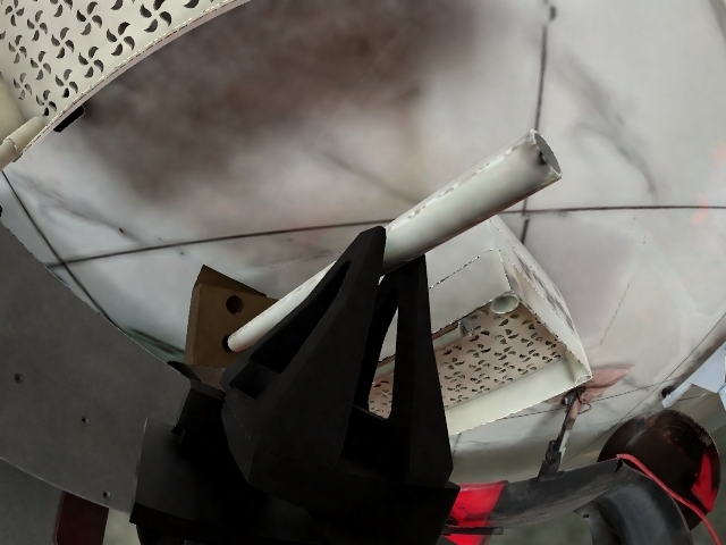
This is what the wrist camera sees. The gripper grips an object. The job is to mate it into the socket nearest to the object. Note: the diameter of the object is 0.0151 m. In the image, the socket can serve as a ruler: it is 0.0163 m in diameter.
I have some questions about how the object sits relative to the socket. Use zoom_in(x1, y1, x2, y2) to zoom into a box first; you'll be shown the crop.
zoom_in(170, 290, 290, 410)
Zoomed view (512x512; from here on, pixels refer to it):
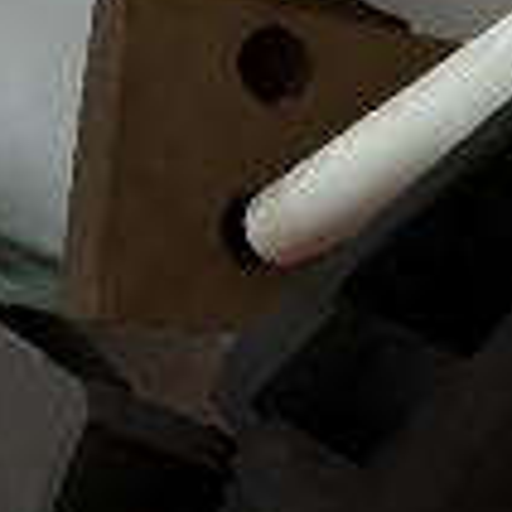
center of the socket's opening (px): (258, 230)
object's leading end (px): (282, 226)
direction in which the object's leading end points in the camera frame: [-0.59, 0.34, 0.73]
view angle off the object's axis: 19.2 deg
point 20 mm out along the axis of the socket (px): (293, 227)
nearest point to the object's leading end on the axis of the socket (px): (284, 227)
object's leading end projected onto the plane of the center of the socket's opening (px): (256, 228)
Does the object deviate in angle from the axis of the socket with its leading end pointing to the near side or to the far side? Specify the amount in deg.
far side, 2.6 deg
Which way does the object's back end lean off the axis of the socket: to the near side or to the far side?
near side
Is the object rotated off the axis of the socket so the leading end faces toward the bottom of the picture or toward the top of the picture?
down
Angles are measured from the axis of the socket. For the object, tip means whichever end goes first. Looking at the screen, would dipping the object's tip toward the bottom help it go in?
No
